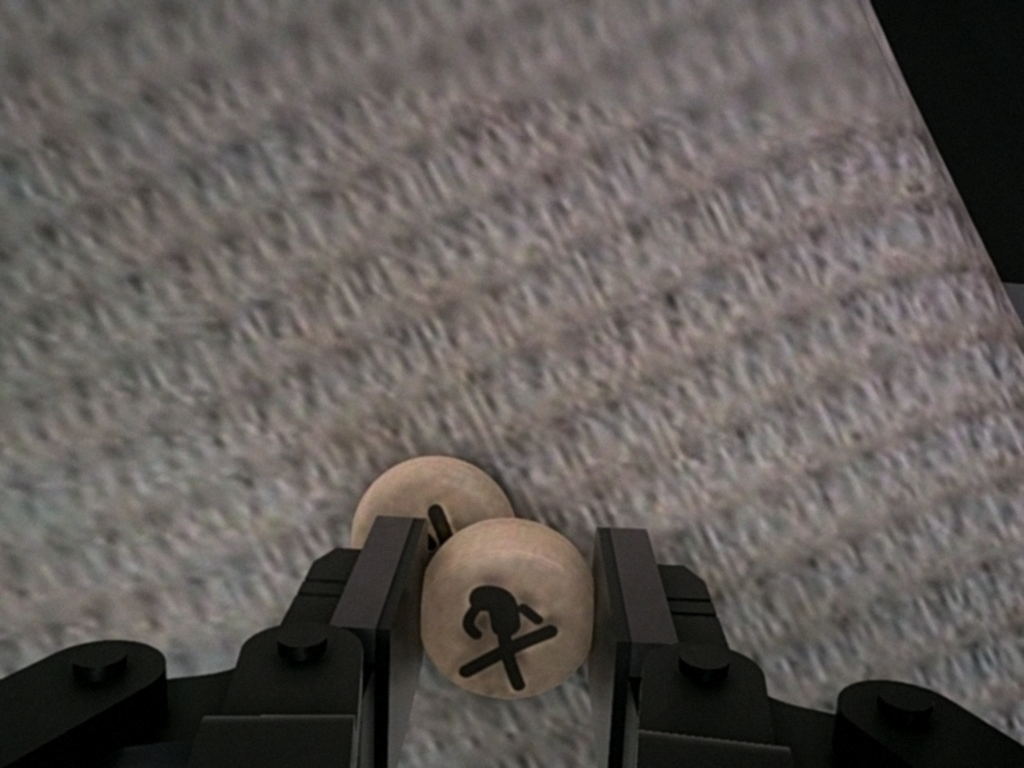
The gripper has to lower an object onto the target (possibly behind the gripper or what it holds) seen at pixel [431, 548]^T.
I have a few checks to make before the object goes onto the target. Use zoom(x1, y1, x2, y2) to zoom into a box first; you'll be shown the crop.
zoom(250, 268, 750, 768)
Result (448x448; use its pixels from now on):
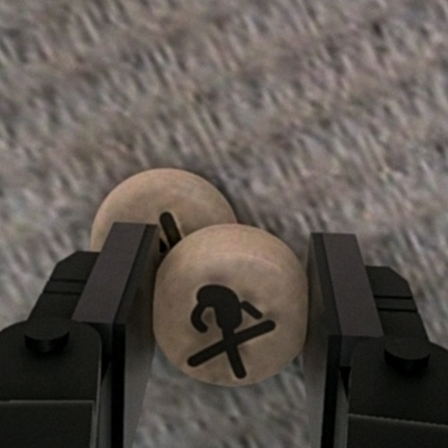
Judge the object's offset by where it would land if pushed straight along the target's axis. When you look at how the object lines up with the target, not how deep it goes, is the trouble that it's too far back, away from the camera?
Yes
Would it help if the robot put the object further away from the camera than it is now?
No
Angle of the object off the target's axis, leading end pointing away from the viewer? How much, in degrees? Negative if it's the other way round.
-15
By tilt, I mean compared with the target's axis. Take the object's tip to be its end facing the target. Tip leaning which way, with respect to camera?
Toward the camera.
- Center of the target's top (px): [162, 251]
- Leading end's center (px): [232, 286]
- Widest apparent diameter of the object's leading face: 149 px
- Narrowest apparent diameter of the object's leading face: 128 px
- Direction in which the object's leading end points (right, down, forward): [0.03, -0.37, 0.93]
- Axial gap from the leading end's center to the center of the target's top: 5 mm
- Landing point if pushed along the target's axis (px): [232, 276]
